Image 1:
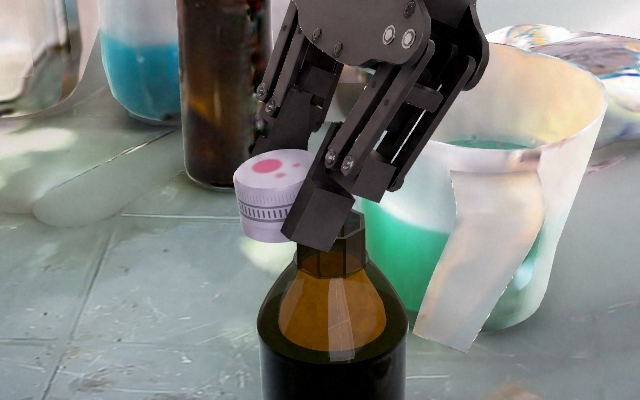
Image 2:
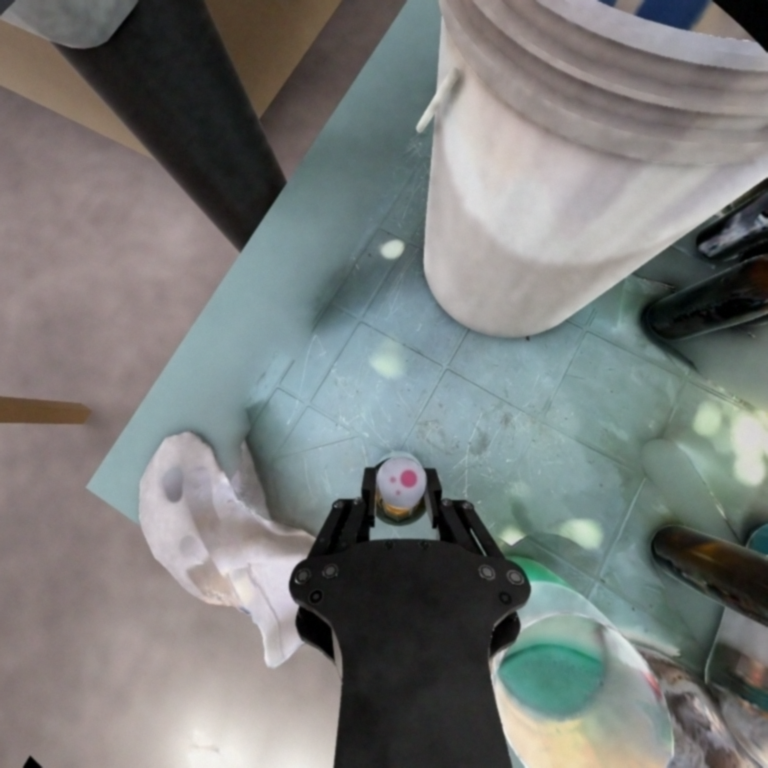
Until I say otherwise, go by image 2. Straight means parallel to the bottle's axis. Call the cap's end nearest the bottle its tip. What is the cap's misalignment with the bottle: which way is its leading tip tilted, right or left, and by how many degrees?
Left, 4 degrees
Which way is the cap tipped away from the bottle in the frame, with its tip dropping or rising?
dropping
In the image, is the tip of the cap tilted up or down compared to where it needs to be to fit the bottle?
down
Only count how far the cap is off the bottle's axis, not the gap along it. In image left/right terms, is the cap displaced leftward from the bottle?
No
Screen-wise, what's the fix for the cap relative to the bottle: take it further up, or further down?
Take it further down on the screen.
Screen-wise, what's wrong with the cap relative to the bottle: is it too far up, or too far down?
It's too far up on the screen.
